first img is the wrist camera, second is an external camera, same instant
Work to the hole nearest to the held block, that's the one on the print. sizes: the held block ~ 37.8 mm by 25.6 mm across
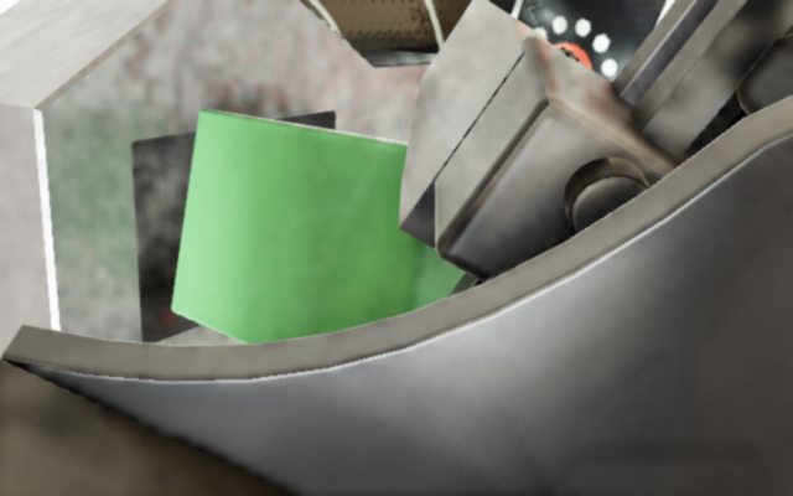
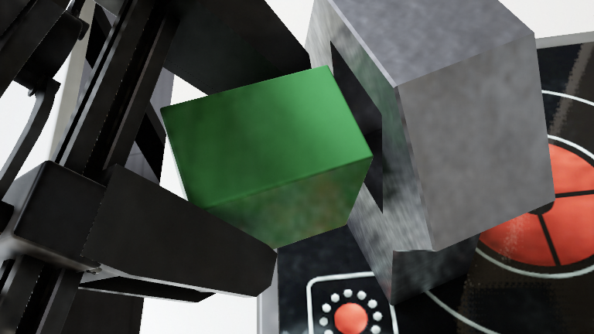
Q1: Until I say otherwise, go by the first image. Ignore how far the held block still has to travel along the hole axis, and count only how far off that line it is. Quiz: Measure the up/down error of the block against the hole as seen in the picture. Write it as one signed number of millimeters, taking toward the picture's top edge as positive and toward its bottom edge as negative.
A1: +1.5 mm

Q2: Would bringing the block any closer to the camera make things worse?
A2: No

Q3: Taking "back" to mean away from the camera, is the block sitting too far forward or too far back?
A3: too far back

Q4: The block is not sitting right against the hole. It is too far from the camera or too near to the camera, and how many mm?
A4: Too far from the camera, by 3.6 mm.

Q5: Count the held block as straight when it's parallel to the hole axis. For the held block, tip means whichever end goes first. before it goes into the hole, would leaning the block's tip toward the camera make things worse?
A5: no

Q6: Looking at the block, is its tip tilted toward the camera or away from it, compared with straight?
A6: away

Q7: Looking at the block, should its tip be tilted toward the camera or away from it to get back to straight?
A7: toward

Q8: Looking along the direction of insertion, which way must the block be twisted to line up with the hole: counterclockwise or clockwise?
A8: counterclockwise

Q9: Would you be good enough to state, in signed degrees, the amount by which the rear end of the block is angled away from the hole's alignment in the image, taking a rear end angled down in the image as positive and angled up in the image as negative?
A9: +2°

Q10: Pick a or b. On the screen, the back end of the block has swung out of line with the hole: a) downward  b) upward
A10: a

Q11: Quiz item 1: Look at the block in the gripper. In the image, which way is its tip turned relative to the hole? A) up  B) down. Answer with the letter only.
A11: A
